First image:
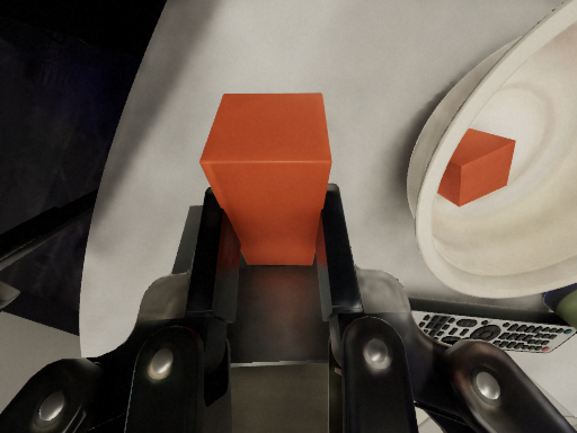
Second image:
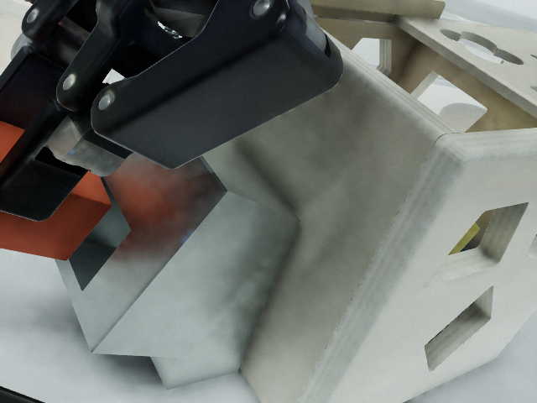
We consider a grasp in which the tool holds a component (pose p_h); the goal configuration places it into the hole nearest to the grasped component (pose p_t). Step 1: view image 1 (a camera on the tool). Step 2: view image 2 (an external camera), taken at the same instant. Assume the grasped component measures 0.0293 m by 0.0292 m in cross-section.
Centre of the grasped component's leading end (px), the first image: (280, 236)
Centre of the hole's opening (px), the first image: (254, 237)
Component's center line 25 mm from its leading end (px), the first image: (277, 204)
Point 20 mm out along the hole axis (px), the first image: (247, 214)
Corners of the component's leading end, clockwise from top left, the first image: (253, 211), (310, 211), (312, 265), (246, 265)
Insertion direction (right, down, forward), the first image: [0.02, 0.56, 0.83]
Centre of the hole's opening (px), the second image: (92, 232)
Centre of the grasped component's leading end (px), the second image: (78, 206)
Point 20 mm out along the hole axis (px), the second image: (42, 219)
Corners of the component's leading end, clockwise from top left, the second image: (90, 153), (113, 206), (66, 262), (47, 207)
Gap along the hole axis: 1.8 mm
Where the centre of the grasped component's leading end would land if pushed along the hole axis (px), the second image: (82, 207)
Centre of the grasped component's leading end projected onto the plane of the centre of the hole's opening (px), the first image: (281, 238)
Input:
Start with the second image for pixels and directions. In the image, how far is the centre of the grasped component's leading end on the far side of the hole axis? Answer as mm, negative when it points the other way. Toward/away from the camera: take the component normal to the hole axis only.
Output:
10.3
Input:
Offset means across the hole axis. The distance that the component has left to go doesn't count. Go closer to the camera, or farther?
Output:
Closer.
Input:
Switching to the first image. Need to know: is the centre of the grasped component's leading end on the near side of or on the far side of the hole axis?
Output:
Near side
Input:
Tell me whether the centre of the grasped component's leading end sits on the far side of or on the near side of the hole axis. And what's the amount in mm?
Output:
3.1 mm to the near side
